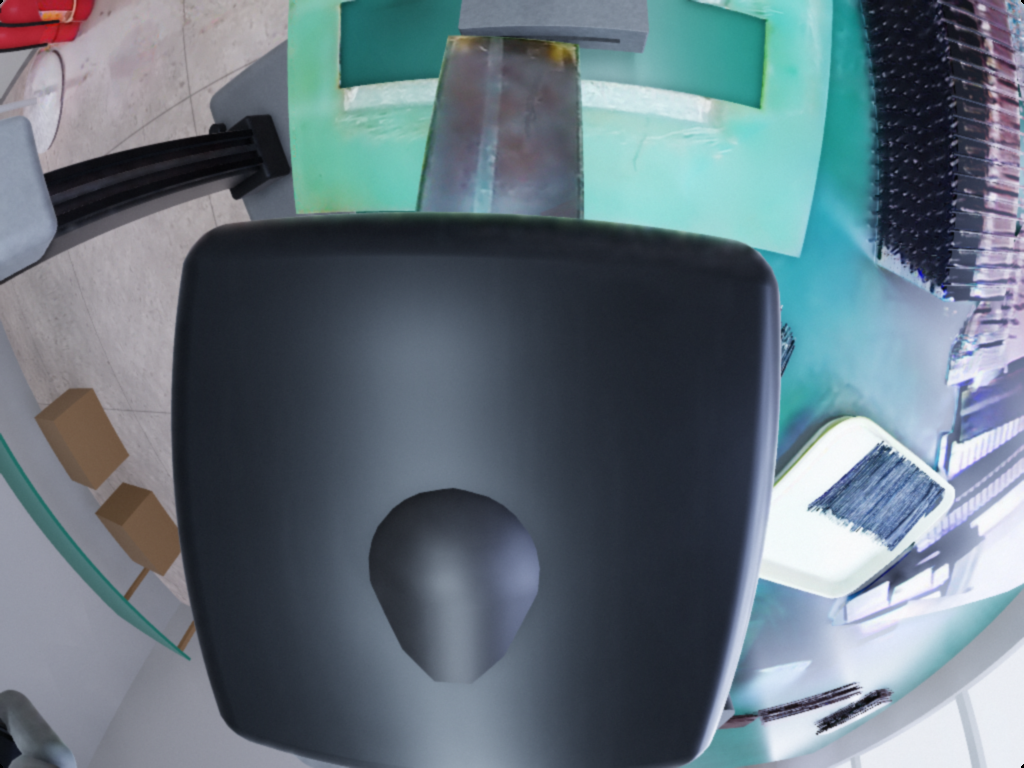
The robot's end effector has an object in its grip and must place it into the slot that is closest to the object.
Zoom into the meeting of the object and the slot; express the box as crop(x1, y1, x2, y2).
crop(320, 0, 720, 400)
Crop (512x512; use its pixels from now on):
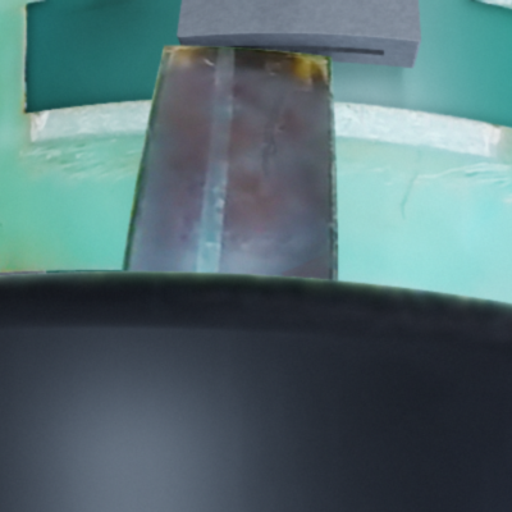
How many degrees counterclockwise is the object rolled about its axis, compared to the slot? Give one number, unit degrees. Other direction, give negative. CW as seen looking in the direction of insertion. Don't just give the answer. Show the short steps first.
Across its leading end, its midline runs from (164, 47) to (331, 59)
Matched to the slot, that would run from (166, 57) to (332, 49)
So it's rolled about 10° clockwise
So: -10
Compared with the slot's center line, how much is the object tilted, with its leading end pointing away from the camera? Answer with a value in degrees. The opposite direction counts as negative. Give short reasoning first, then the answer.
If it were straight, the object would be seen about 56° from end-on
It's seen about 39° from end-on
Its tail end leans 56 - 39 = 17° towards the camera, so its leading end points away from the camera
So: 17
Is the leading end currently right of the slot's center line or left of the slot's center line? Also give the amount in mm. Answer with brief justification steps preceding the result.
Leading end at (248, 50), slot at (298, 48)
Gap along the axis ≈ 0.7 mm
Pushed straight in, it lands at (248, 49)
Its miss has a component of 49.8 px left
Scale that way ≈ 2.42 px/mm
Offset = 49.8 / 2.42 = 20.6 mm
So: 20.6 mm left
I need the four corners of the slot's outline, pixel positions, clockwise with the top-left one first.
(212, 47), (384, 50), (383, 55), (214, 51)
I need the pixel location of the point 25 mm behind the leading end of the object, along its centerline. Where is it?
(244, 86)
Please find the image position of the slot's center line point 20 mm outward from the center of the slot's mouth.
(296, 85)
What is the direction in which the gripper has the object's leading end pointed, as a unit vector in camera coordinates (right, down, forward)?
[0.05, -0.99, 0.11]
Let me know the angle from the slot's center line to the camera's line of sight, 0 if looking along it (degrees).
55
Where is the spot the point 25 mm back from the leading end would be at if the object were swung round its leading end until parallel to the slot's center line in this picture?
(244, 97)
